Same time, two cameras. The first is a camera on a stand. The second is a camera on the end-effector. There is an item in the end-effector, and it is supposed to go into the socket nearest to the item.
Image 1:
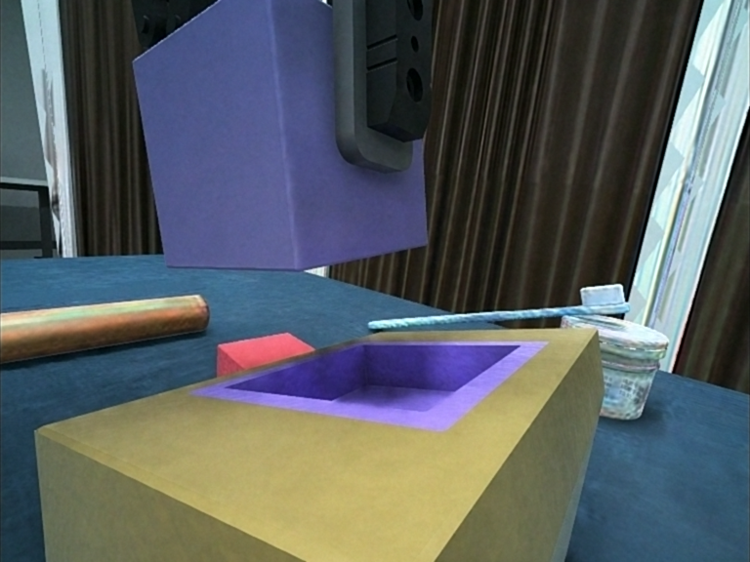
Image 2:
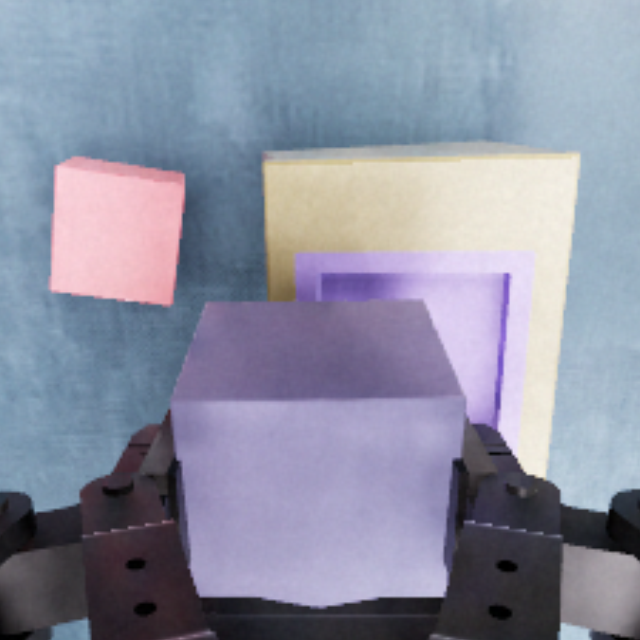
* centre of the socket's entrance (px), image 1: (381, 365)
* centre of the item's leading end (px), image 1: (303, 256)
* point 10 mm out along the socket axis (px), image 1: (377, 323)
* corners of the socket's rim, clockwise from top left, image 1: (222, 387), (362, 344), (521, 345), (425, 412)
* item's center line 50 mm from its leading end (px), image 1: (282, 58)
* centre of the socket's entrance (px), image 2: (408, 365)
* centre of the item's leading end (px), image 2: (314, 397)
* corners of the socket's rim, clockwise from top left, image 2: (315, 273), (511, 273), (496, 453), (317, 446)
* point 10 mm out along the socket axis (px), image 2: (408, 376)
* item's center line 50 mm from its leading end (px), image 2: (317, 520)
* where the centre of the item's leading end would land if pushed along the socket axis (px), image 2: (327, 363)
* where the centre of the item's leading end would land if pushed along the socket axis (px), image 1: (314, 362)
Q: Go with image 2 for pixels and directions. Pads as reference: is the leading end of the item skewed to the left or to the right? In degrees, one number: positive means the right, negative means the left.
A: 0
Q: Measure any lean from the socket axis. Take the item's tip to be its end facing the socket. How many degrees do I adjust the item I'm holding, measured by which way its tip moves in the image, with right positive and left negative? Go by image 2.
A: 8°
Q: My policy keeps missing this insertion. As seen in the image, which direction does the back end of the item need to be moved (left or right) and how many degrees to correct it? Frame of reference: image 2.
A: Left, 8 degrees
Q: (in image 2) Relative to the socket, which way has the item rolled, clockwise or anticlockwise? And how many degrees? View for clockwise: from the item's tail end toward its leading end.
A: clockwise, 1°
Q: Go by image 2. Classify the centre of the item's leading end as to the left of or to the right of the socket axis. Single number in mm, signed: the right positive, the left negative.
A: -22
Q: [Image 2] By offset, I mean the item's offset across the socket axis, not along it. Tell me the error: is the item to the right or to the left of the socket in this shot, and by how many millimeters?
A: To the left, 22 millimeters
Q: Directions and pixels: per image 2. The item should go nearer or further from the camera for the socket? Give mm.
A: Nearer, 3 mm.
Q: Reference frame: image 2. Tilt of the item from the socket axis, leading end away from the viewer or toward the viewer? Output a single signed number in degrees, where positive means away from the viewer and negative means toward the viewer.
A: -6
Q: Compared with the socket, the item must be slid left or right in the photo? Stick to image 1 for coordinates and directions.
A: Right
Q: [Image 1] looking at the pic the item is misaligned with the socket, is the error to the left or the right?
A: to the left
